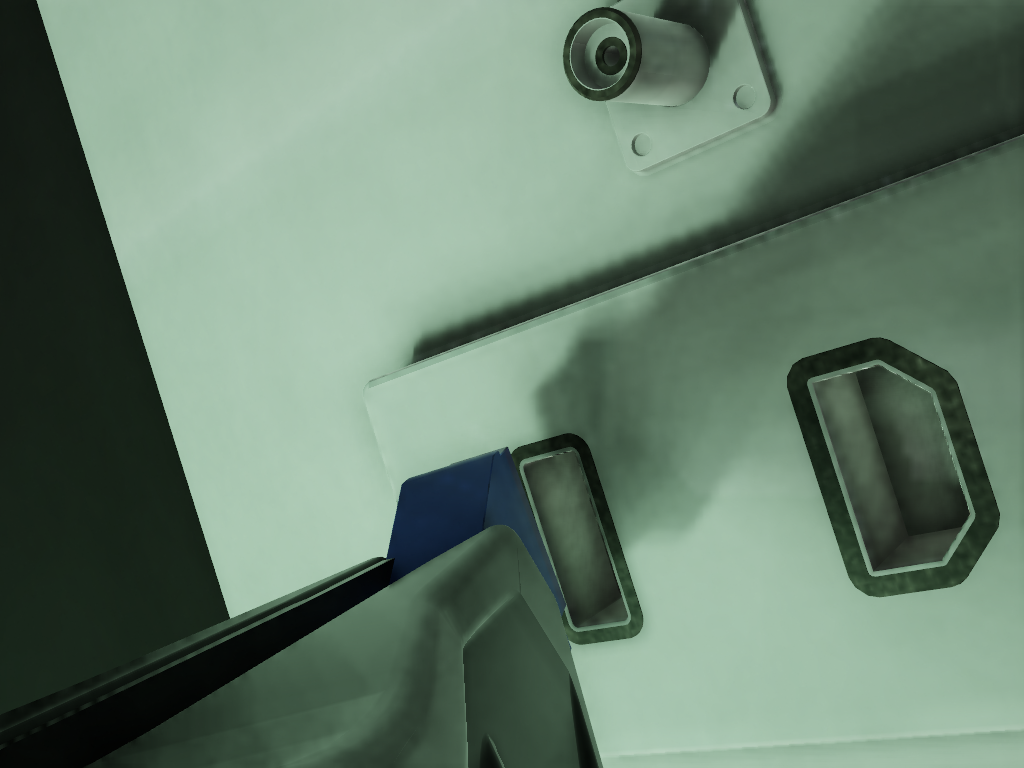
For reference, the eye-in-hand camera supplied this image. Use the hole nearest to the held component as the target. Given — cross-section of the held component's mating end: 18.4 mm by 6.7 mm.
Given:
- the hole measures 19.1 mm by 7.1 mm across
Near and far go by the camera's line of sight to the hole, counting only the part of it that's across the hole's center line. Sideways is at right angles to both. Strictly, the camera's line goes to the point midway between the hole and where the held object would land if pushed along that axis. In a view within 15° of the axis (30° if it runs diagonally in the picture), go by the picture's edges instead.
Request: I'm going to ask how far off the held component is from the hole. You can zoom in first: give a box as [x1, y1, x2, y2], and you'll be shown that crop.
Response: [320, 300, 760, 740]
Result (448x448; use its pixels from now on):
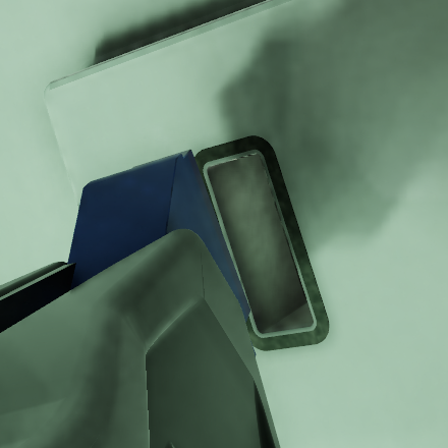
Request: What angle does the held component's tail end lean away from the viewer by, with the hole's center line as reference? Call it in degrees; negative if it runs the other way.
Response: -21
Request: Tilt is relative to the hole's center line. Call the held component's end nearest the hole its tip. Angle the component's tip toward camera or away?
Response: toward
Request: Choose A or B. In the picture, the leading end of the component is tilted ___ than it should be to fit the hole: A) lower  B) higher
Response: B
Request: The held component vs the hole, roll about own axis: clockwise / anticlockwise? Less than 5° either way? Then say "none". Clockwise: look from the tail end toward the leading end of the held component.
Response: none
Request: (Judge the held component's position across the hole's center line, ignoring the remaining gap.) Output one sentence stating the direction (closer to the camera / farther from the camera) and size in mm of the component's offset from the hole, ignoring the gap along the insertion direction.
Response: The component is 1 mm farther from the camera.
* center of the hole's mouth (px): (257, 244)
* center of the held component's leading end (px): (191, 239)
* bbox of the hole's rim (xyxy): [206, 154, 311, 331]
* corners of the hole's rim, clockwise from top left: (206, 168), (256, 154), (311, 323), (259, 331)
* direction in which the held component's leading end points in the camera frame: [0.20, -0.16, 0.97]
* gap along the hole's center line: 9 mm
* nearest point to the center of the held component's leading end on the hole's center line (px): (214, 267)
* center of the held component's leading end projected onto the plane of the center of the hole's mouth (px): (236, 217)
